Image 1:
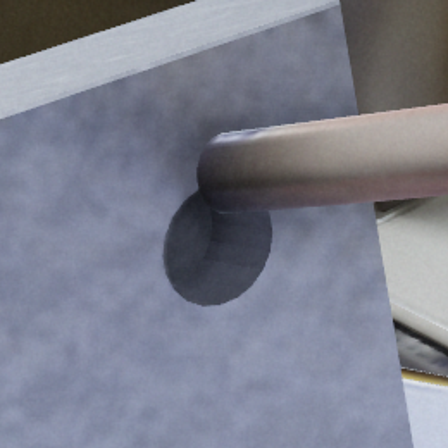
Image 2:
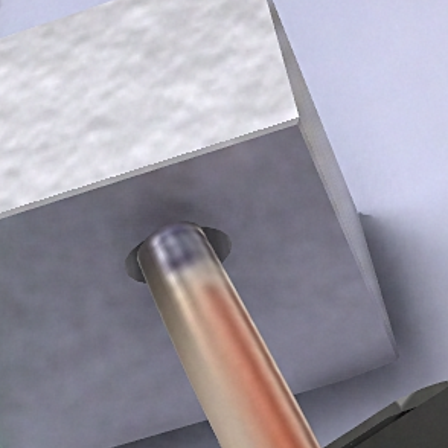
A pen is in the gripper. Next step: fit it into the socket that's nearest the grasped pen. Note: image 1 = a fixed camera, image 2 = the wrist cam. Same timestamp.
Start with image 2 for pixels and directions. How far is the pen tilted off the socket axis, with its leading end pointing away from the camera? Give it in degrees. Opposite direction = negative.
7
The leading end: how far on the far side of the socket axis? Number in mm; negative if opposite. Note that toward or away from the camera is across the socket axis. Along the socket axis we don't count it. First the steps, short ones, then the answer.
Image 2: leading end at (170, 245), socket at (178, 256)
Image 1: leading end at (225, 173), socket at (218, 244)
Let g be the gap along the axis, d the offset away from image 2's camera, and s the offset to the right in image 2
s ≈ -0.8 mm
In image 2 it looks -1.5 mm out along the axis: 0.85 g + 0.52 d = -1.5
In image 1 it looks -7.6 mm across the axis (down is positive): 0.97 d - 0.26 s = -7.6
Solving: g = 3.2 mm, d = -8.0 mm
Answer: -8.0
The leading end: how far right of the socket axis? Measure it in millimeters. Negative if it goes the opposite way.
-0.8
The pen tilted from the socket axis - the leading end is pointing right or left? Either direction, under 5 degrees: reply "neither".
Left
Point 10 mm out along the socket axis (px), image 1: (269, 253)
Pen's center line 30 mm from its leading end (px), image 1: (441, 149)
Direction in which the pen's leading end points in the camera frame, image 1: [-0.67, -0.09, 0.74]
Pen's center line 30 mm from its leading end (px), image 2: (262, 428)
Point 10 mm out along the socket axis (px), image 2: (191, 320)
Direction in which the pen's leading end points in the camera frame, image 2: [-0.34, -0.64, 0.69]
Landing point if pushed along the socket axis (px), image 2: (166, 225)
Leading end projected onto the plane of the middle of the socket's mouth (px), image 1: (210, 171)
